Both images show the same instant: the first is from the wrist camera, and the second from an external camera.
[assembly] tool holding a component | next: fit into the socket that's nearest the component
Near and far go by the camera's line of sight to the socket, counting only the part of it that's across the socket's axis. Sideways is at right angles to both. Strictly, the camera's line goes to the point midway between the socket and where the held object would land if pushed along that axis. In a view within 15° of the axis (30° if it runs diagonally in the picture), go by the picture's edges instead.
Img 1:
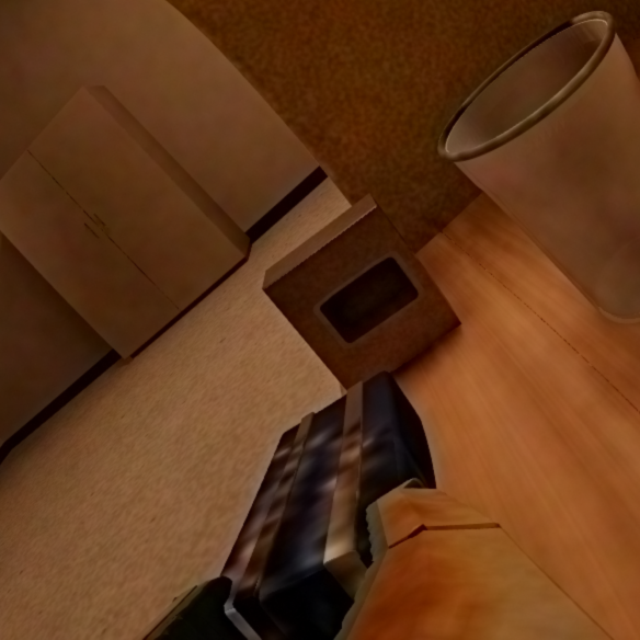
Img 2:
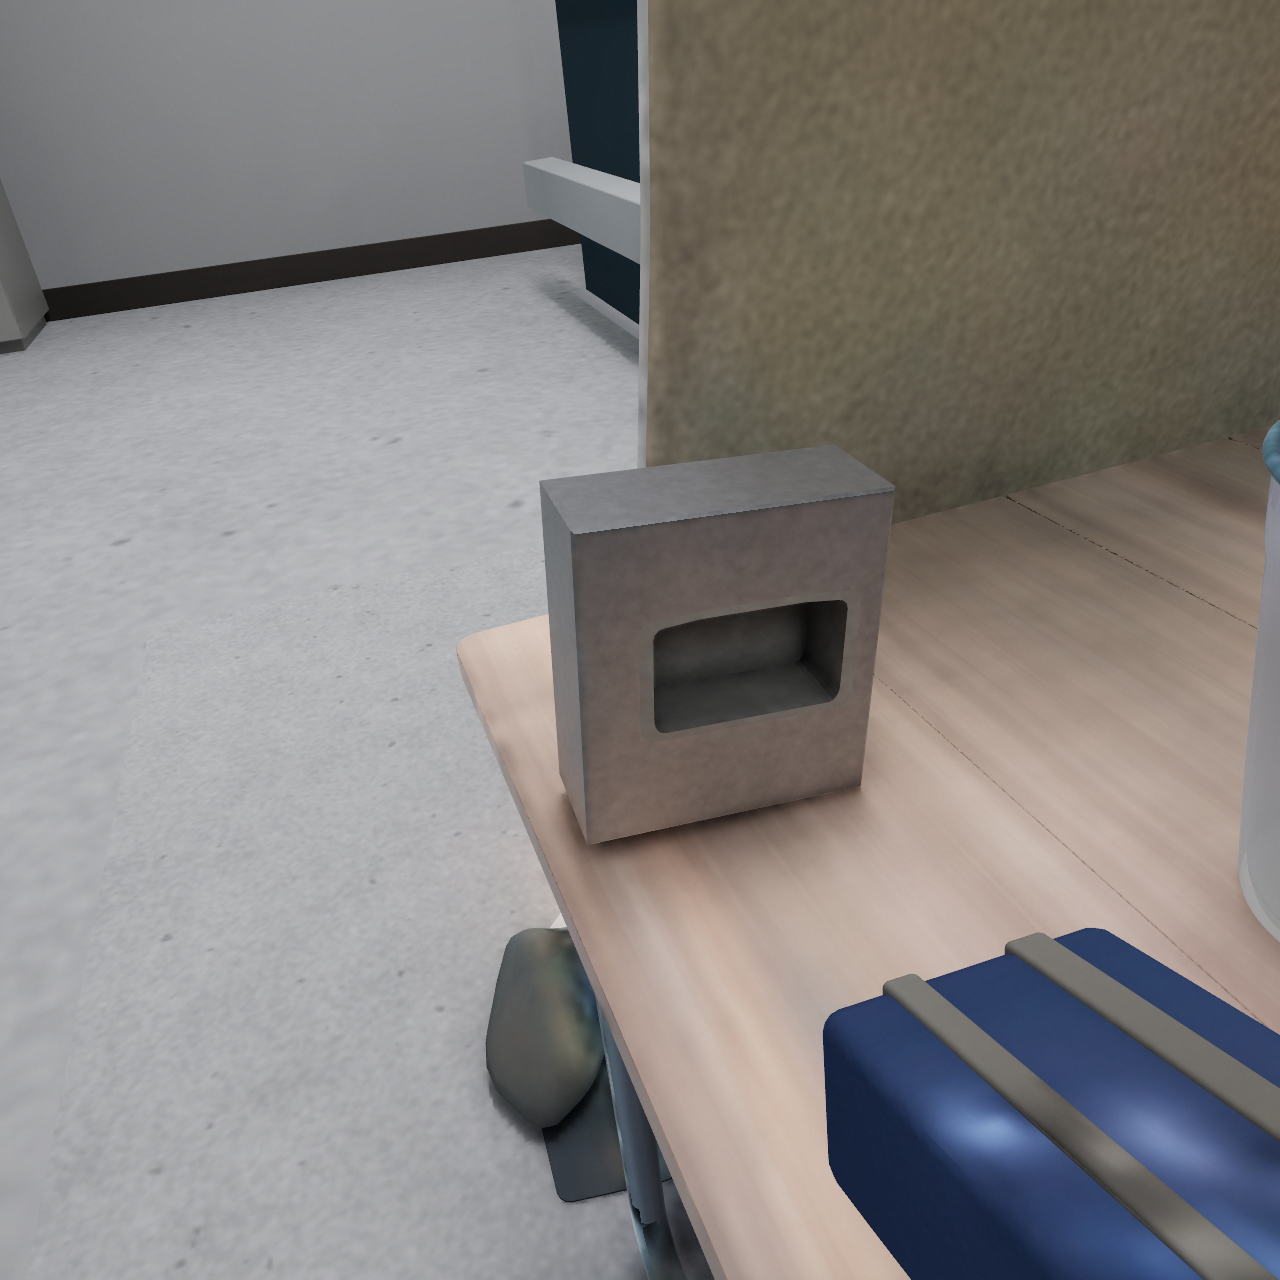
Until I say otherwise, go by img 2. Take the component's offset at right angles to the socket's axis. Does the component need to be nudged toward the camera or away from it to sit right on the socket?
Away from it
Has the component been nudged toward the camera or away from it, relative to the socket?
Toward it
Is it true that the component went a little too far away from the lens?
No
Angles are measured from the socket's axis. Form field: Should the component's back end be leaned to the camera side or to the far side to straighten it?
The back end should be leaned 10.8° to the far side.
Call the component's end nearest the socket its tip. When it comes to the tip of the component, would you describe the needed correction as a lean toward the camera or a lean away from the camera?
Toward
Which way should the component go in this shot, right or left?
It should go right.
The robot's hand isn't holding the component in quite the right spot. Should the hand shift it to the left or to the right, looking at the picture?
It should shift it to the right.
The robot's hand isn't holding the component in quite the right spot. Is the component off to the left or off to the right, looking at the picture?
It's off to the left.
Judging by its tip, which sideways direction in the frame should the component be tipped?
Right
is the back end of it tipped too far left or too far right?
right
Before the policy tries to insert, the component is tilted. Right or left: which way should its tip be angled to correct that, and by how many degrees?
Right, 12.2 degrees
